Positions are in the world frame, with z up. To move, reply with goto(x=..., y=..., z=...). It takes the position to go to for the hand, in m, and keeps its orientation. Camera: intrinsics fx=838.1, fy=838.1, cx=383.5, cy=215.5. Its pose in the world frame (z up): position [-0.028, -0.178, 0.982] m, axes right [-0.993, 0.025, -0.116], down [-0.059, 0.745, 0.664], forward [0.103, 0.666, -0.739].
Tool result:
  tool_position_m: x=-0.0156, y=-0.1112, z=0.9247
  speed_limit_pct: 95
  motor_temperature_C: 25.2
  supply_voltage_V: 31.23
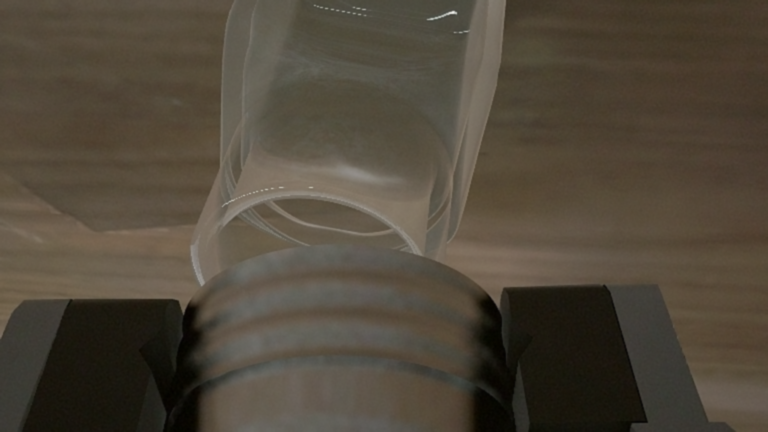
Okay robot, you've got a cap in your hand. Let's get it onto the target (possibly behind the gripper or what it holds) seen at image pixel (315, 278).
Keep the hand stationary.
goto(x=-0.0156, y=-0.1112, z=0.9247)
